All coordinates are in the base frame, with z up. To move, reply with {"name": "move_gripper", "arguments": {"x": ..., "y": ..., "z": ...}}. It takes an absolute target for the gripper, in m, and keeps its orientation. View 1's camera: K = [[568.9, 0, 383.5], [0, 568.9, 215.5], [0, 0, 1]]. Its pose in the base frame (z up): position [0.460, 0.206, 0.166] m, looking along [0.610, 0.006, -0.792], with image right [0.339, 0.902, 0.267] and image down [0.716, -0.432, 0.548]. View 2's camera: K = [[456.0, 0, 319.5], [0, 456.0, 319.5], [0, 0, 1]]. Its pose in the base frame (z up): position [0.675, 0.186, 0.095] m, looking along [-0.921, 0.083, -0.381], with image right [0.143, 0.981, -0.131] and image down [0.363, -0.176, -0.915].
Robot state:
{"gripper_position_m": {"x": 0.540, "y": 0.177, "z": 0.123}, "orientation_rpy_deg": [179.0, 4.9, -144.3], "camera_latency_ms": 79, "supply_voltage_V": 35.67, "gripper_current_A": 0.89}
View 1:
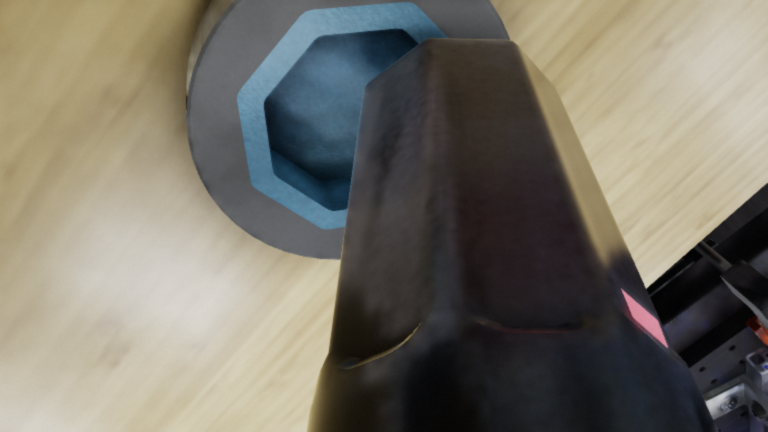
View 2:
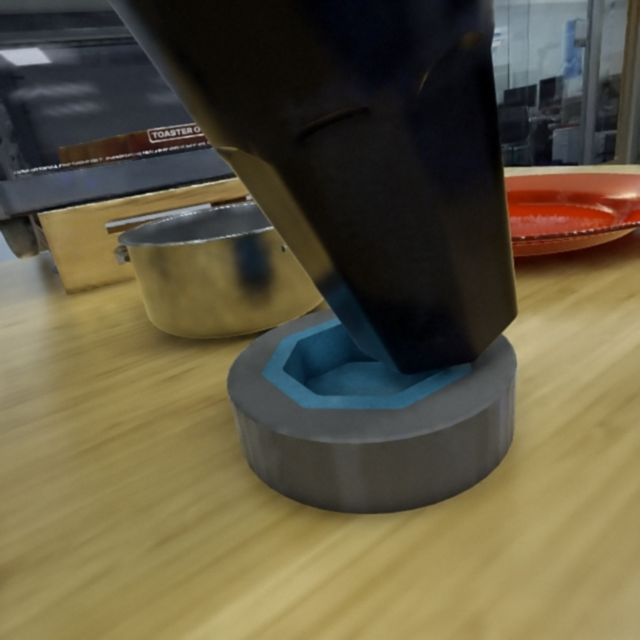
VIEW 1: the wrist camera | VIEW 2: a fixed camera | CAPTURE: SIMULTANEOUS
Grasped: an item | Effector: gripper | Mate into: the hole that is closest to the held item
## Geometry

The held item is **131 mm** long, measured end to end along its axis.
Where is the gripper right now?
{"x": 0.540, "y": 0.177, "z": 0.123}
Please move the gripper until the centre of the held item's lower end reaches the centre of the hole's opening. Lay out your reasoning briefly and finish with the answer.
Now at {"x": 0.540, "y": 0.177, "z": 0.123}
Move by {"x": -0.003, "y": -0.024, "z": -0.011}
x: 0.540 - 0.003 = 0.537
y: 0.177 - 0.024 = 0.153
z: 0.123 - 0.011 = 0.112
=> {"name": "move_gripper", "arguments": {"x": 0.537, "y": 0.153, "z": 0.112}}
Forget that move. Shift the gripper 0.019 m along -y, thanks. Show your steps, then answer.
Now at {"x": 0.540, "y": 0.177, "z": 0.123}
Move by {"x": 0.000, "y": -0.019, "z": 0.000}
x: 0.540 + 0.000 = 0.540
y: 0.177 - 0.019 = 0.158
z: 0.123 + 0.000 = 0.123
=> {"name": "move_gripper", "arguments": {"x": 0.540, "y": 0.158, "z": 0.123}}
